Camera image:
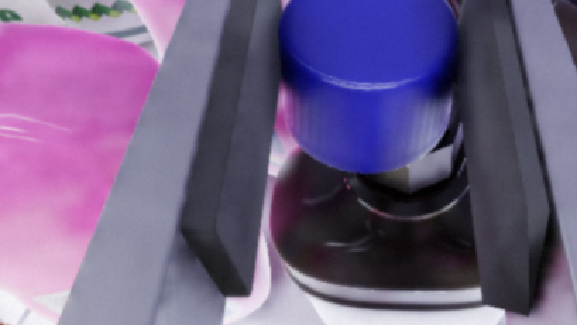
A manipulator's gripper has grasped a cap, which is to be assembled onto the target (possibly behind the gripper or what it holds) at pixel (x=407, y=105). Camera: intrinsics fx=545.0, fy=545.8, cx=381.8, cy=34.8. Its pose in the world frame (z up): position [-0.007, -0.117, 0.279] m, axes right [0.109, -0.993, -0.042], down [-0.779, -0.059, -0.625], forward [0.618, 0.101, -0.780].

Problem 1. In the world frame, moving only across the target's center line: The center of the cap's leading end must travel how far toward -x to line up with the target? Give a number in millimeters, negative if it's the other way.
-6.3

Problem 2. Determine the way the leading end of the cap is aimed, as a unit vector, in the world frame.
[-0.15, 0.06, -0.99]

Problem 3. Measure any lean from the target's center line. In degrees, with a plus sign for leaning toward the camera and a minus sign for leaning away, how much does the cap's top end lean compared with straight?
-7.9°

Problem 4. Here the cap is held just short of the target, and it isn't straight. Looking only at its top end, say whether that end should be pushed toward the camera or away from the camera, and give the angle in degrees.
Toward the camera, 7.9°

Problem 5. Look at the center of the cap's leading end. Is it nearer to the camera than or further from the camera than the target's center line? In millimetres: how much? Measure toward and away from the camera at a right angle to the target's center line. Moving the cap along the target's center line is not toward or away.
nearer, 5.2 mm

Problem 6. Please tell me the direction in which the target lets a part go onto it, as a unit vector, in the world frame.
[0.00, 0.00, -1.00]

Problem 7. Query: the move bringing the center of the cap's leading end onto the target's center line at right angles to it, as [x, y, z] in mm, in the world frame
[6.3, -6.3, 0.0]

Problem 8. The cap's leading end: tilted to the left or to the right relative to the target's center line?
left

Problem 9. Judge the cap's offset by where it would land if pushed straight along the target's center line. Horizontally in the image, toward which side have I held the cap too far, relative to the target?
The left.

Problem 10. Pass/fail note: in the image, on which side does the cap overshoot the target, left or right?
Left
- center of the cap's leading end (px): x=367, y=102
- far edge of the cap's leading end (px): x=364, y=44
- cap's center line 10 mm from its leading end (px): x=368, y=61
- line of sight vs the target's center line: 31.3 degrees
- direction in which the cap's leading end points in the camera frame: [-0.04, 0.73, 0.68]
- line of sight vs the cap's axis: 39.8 degrees
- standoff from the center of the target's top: 10.4 mm
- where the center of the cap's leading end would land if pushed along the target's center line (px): x=370, y=131
